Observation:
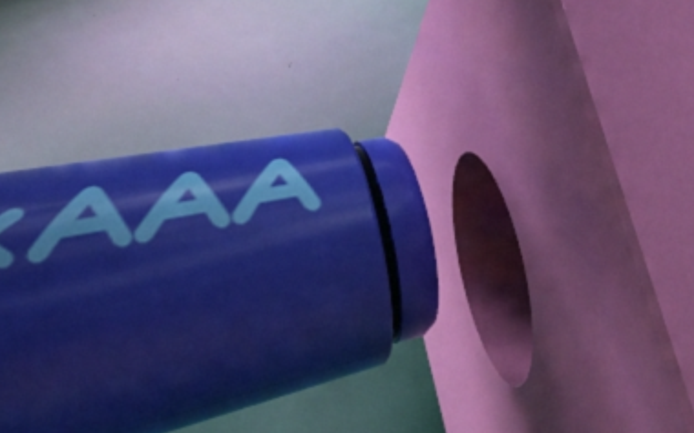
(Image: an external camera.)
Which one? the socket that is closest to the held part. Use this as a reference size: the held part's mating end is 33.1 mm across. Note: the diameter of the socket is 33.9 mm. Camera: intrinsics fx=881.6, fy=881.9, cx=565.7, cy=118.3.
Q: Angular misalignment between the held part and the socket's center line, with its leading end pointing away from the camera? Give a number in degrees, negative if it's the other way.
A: +1
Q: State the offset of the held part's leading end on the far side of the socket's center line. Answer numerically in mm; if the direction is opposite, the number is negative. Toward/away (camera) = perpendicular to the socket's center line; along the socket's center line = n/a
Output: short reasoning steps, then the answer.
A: Leading end at [417, 232], socket at [488, 268]
Gap along the axis ≈ 9.4 mm
Pushed straight in, it lands at [481, 218]
Its miss has a component of 4.1 px nearer to the camera
Scale that way ≈ 1.87 px/mm
Offset = 4.1 / 1.87 = 2.2 mm
Answer: -2.2
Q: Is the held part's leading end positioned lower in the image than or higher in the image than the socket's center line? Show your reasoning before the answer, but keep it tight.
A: Leading end at [417, 232], socket at [488, 268]
Gap along the axis ≈ 9.4 mm
Pushed straight in, it lands at [481, 218]
Its miss has a component of 49.9 px toward the top of the picture
Scale that way ≈ 7.04 px/mm
Offset = 49.9 / 7.04 = 7.1 mm
Answer: higher
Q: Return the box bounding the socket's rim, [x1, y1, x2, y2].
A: [452, 152, 532, 386]
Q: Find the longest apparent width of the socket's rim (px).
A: 239
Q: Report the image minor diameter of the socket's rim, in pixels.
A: 63
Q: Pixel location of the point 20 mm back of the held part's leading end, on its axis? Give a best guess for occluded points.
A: [267, 265]
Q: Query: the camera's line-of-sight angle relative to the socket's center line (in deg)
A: 75
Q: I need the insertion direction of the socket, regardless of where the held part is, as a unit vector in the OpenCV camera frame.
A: [0.91, -0.16, 0.38]
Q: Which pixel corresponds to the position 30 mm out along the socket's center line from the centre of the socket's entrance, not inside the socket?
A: [271, 319]
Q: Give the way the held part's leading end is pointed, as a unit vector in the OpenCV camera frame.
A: [0.91, -0.16, 0.39]
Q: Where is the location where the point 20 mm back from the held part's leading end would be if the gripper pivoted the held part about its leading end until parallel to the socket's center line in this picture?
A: [266, 264]
